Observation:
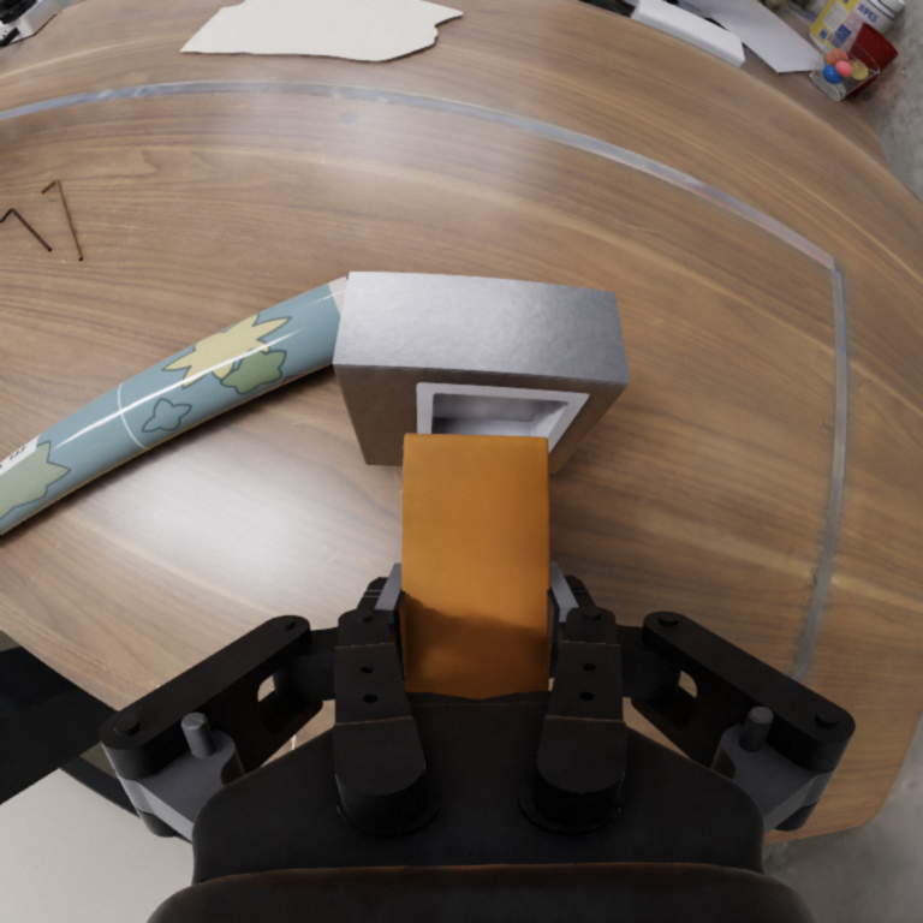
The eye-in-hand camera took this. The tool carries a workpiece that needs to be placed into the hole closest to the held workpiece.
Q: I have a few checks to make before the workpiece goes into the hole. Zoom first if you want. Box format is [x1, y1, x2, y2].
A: [180, 220, 710, 750]
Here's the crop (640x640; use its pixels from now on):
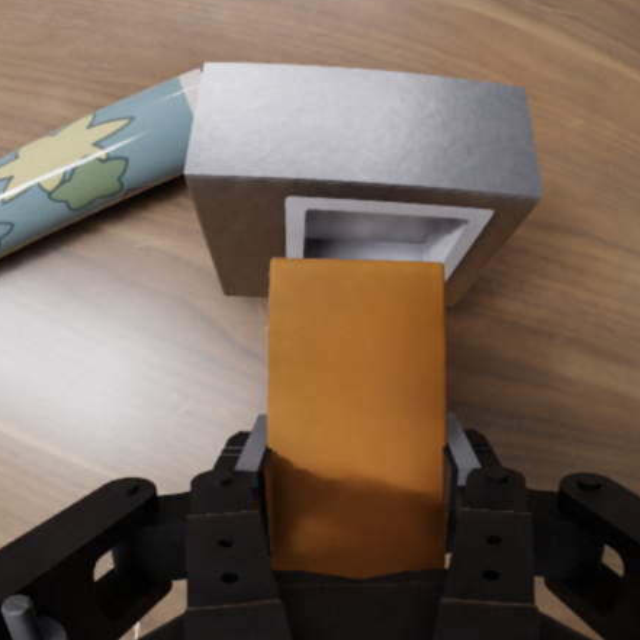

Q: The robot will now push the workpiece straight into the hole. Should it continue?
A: Not yet. Tilt the workpiece's rear end 10° toward the camera, pivoting on its leading end. Twist it 6° clockwise, as seen from its rear end. Shift the workpiece 5.6 mm right and 18.9 mm away from the camera. Then slide it straight in.
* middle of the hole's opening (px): [375, 254]
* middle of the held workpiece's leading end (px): [356, 278]
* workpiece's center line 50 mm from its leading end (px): [351, 458]
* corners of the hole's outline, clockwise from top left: [305, 208], [470, 219], [426, 287], [302, 281]
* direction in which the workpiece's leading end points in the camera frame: [0.03, -0.99, 0.17]
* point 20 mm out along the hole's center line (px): [375, 313]
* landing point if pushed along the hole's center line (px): [357, 228]
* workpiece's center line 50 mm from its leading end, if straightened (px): [353, 459]
